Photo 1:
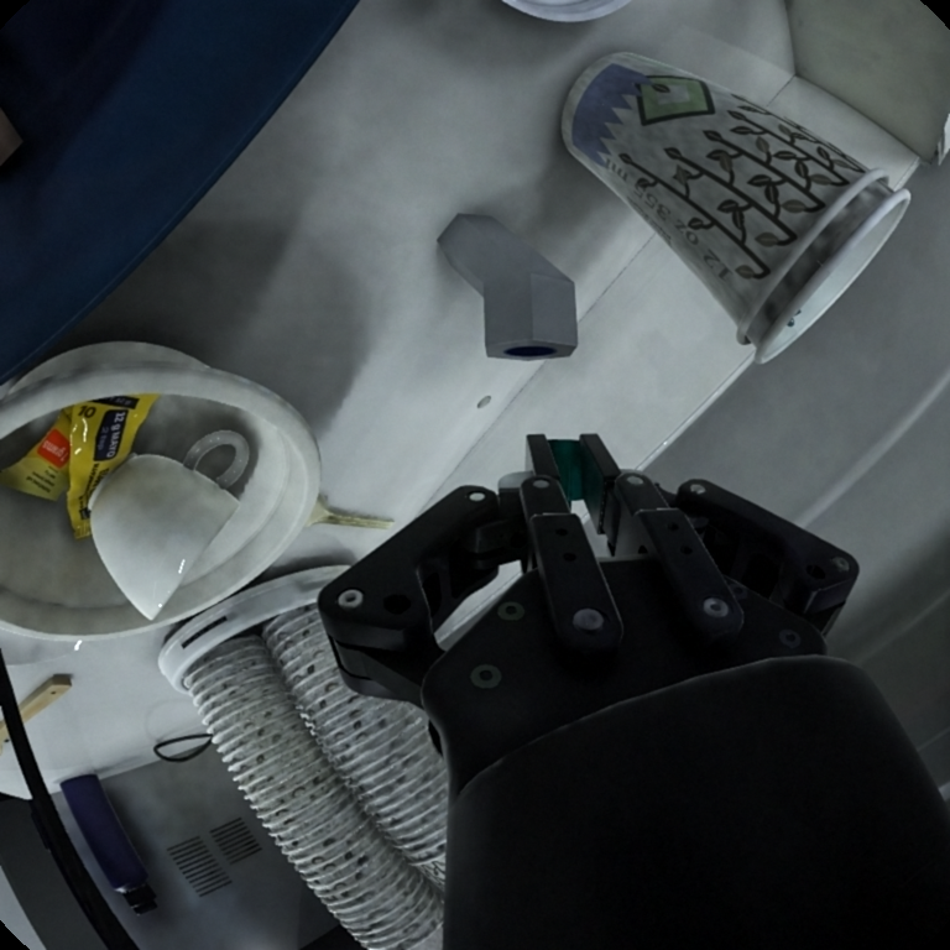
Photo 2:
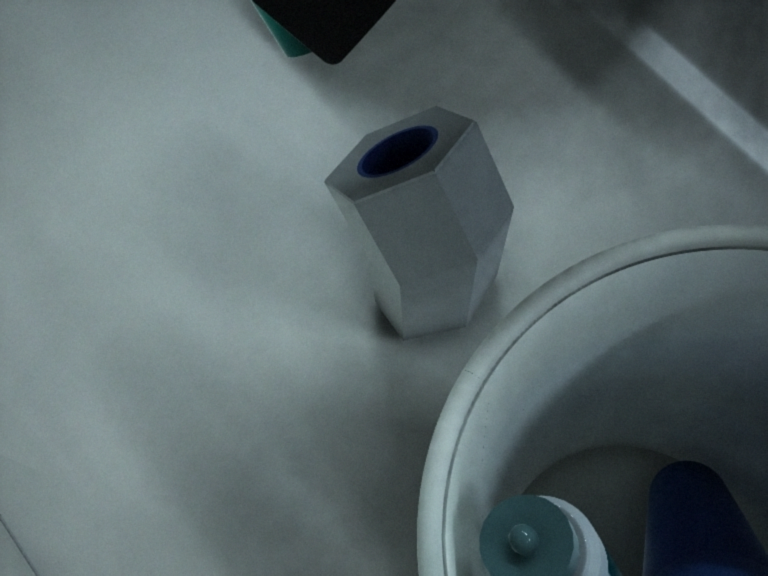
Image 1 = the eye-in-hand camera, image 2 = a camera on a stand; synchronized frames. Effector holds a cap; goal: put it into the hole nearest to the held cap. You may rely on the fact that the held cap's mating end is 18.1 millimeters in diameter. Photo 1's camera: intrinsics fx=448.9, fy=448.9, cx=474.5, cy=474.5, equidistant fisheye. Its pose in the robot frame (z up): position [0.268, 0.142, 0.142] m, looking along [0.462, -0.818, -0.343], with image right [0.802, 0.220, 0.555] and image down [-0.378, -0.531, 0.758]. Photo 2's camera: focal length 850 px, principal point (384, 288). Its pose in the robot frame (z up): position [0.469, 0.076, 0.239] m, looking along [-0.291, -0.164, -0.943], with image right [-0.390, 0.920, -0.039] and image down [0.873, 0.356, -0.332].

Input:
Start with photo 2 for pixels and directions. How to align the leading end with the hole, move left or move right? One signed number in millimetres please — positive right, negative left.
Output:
+4
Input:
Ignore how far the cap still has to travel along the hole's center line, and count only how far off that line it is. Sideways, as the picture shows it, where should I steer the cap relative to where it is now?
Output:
Further right
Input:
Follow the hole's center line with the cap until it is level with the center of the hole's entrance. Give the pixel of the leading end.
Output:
(390, 176)
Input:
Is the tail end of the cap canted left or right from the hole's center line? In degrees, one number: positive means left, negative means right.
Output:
-2
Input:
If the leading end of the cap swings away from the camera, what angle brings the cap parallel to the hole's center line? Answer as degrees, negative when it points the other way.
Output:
+1
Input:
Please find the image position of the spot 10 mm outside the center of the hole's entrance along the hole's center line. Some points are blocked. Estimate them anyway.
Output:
(378, 115)
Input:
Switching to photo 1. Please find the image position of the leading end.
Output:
(561, 440)
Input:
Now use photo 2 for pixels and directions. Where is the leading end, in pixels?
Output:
(318, 39)
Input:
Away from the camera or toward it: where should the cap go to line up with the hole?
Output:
Away from it
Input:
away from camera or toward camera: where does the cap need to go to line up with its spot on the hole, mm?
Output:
away from camera, 11 mm
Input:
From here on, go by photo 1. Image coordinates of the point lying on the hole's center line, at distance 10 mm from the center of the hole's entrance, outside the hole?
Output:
(531, 376)
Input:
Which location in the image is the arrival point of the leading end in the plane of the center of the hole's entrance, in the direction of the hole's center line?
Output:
(559, 352)
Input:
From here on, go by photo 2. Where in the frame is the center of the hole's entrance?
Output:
(397, 151)
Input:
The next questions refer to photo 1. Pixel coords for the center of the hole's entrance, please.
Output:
(530, 351)
